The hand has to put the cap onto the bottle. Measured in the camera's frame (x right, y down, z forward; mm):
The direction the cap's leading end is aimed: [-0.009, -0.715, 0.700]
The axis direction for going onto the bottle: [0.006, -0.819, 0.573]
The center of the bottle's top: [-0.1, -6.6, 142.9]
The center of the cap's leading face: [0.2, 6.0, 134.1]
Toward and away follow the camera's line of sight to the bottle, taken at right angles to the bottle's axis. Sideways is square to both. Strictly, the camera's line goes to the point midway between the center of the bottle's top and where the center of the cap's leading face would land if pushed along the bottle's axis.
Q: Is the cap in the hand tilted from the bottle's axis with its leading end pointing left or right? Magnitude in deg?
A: left, 1 deg
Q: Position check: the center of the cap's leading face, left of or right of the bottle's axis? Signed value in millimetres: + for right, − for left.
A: 0
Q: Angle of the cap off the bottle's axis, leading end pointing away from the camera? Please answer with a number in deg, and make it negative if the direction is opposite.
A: 9
